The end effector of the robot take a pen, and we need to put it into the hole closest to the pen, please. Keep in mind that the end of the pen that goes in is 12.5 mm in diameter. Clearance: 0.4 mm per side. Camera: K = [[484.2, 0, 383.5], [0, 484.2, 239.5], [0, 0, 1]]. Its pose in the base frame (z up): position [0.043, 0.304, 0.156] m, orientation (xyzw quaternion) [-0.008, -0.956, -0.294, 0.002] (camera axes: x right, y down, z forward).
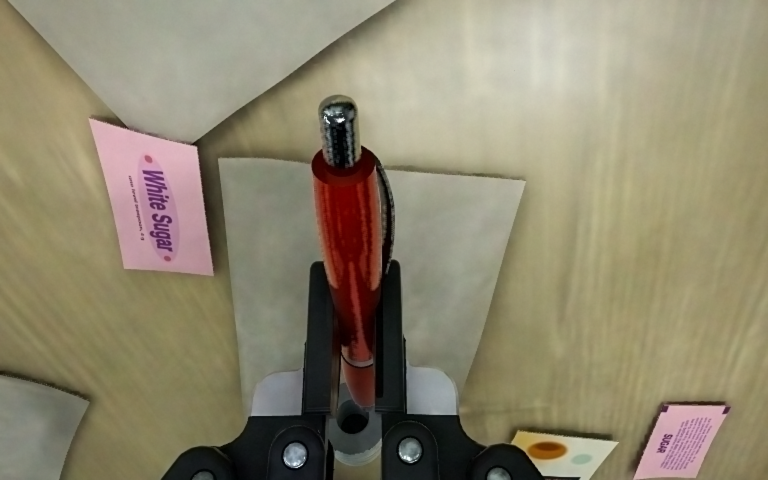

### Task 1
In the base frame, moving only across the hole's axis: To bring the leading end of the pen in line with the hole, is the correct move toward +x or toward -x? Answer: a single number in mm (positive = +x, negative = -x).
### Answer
+6.2
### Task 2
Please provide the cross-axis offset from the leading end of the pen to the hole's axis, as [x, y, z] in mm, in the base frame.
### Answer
[6.2, 0.3, 1.0]
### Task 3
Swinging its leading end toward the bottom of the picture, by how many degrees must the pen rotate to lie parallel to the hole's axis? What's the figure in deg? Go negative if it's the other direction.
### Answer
-6.4
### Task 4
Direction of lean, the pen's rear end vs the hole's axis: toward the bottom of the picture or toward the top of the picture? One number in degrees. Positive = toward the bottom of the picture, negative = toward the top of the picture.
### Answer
-6.4
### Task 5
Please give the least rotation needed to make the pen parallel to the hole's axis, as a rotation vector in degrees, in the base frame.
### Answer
[-6, 0, -1]
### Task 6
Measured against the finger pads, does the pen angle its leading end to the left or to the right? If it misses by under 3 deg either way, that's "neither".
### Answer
neither
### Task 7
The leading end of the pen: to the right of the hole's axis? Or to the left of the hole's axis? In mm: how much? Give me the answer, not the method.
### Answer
Right, 6.2 mm
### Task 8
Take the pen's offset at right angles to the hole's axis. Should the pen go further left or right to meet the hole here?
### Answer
left
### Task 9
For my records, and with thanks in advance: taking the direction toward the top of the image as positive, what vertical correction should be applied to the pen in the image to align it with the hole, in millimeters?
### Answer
-1.1 mm
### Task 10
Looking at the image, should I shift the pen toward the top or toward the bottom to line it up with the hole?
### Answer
Shift it toward the bottom of the image.
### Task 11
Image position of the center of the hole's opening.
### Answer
(352, 416)
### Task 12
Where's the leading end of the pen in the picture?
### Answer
(367, 406)
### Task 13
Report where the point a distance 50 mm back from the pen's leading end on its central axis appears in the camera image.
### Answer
(362, 350)
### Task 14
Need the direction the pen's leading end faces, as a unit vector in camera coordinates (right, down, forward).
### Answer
[0.01, 0.61, 0.79]
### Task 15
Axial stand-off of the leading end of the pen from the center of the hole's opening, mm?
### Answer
Unclear from nearly end-on: probably 4 to 26 mm. A look from the side would settle it.
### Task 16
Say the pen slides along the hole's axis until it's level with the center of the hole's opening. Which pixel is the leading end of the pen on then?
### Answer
(368, 413)
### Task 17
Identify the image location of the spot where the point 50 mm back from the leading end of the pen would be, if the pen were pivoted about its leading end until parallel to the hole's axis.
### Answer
(364, 369)
